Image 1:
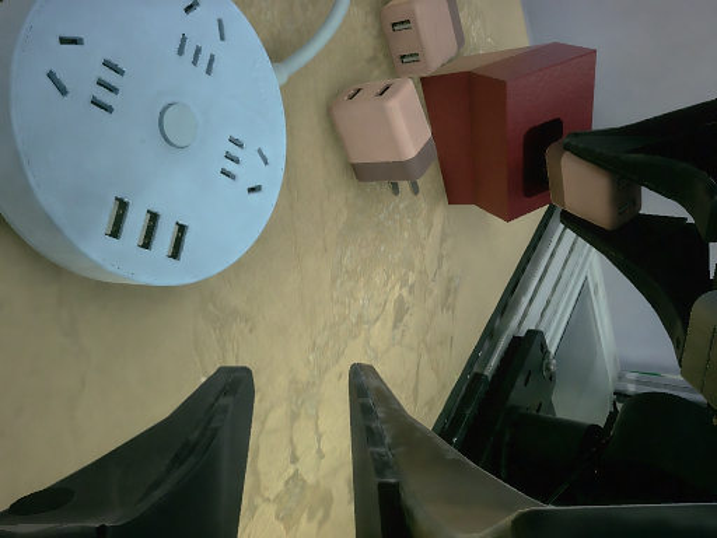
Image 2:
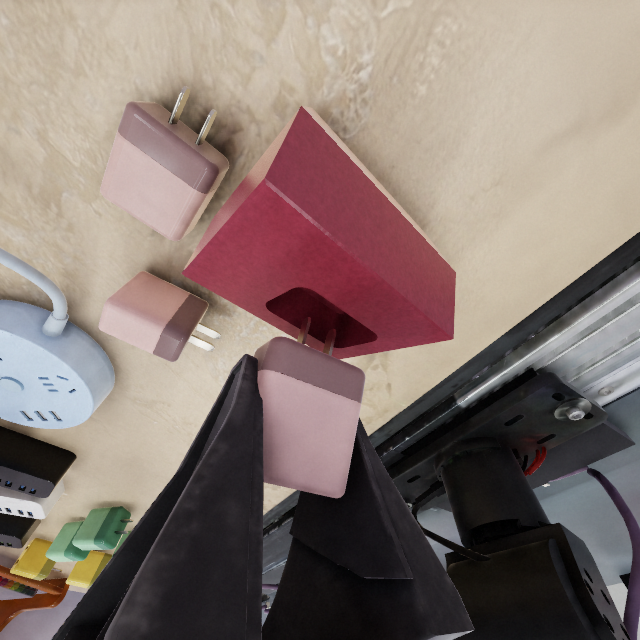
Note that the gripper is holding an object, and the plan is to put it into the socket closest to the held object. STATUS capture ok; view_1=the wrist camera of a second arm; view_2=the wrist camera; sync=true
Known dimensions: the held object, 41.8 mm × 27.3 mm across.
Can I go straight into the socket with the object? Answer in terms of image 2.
No. Roll the object 11 deg clockwise, as seen from its rear end. Then slide it straight in.
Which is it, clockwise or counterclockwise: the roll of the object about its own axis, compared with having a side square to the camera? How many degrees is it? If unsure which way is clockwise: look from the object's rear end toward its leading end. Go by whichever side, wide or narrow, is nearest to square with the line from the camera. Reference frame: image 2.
Clockwise, 24 deg
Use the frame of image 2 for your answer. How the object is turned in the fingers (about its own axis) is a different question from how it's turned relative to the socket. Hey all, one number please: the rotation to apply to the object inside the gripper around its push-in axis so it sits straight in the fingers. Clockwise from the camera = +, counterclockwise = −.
10°
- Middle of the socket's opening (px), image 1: [542, 158]
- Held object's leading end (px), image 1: [544, 158]
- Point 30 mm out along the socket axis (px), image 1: [580, 173]
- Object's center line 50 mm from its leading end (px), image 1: [609, 186]
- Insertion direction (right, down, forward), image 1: [-0.49, -0.41, 0.77]
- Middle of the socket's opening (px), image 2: [321, 322]
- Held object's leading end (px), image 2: [320, 324]
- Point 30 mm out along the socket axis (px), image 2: [303, 389]
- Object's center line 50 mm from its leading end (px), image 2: [289, 447]
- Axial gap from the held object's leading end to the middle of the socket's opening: 1.1 mm
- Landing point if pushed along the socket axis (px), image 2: [320, 321]
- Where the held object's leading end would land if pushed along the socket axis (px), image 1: [542, 158]
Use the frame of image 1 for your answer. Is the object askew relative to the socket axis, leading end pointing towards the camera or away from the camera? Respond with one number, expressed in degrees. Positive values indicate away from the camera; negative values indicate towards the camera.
-1
